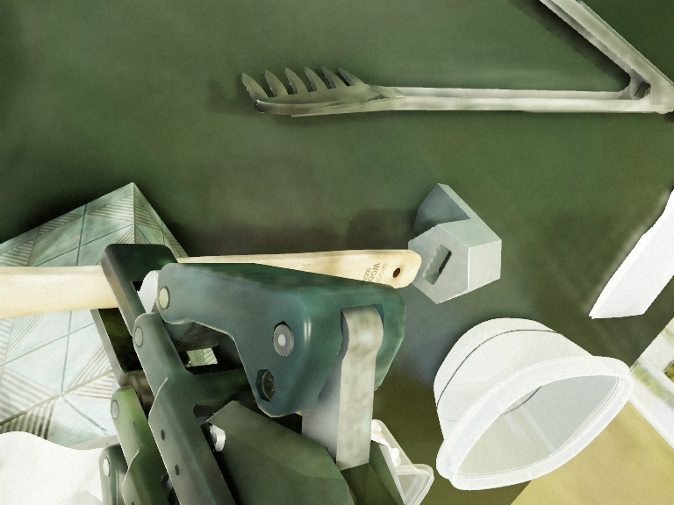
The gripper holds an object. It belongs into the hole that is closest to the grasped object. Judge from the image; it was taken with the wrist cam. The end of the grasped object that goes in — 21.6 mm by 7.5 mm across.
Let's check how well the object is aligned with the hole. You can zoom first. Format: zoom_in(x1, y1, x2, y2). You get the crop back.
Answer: zoom_in(300, 170, 500, 370)
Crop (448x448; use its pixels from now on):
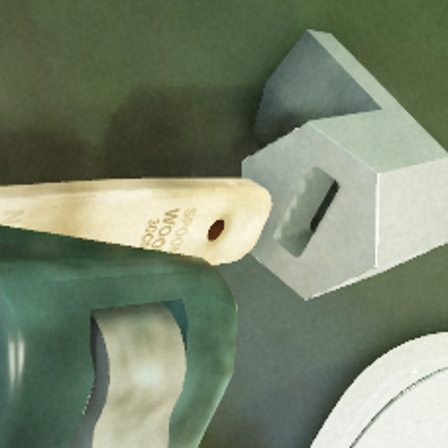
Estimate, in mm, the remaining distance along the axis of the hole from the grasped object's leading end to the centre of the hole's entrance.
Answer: 2.3 mm
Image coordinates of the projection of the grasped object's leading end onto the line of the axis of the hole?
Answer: (300, 213)
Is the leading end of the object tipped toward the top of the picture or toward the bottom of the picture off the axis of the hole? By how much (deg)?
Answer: 6° down
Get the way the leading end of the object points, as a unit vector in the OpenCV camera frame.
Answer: [0.69, -0.02, 0.72]
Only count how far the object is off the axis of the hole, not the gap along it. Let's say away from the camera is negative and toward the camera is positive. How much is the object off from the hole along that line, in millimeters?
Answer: -13.4 mm
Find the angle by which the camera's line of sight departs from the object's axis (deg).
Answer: 35
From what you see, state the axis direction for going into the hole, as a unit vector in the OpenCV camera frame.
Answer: [0.68, -0.12, 0.72]
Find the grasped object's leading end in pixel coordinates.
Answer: (256, 219)
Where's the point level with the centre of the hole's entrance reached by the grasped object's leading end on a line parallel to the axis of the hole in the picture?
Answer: (261, 217)
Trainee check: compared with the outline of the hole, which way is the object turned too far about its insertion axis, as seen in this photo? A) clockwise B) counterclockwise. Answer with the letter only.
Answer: B
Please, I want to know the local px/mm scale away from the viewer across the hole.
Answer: 3.4
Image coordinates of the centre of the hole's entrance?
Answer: (305, 212)
